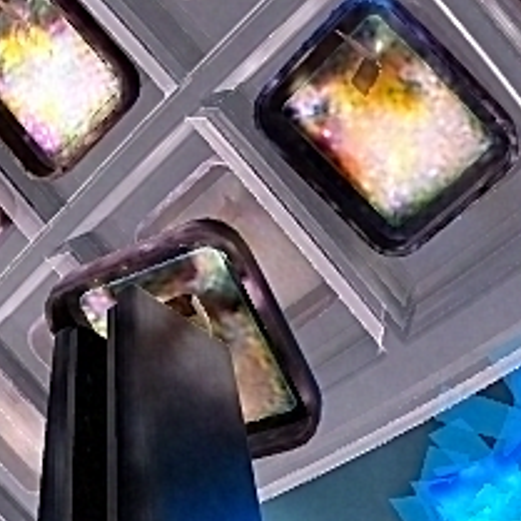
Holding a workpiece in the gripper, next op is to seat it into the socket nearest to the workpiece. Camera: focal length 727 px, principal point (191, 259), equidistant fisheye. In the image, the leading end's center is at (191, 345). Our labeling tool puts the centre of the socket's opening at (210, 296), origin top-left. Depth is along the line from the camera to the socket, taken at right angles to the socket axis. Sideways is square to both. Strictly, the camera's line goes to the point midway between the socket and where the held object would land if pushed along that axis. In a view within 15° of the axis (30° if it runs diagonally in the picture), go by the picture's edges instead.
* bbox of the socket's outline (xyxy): [54, 115, 387, 445]
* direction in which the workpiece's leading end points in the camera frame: [0.24, -0.42, 0.87]
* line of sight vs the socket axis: 35 degrees
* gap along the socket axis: 27.4 mm
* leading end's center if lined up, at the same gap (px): (156, 357)
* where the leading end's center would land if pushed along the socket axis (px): (241, 284)
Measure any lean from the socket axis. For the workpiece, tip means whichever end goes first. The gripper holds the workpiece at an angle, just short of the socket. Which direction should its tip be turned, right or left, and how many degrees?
Right, 8 degrees
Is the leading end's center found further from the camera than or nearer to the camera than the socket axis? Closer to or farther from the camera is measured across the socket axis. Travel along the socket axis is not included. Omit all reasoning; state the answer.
nearer
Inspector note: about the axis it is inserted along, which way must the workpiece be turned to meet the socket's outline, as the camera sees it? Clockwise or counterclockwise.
counterclockwise
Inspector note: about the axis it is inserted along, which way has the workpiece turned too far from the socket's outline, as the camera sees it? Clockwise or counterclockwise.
clockwise
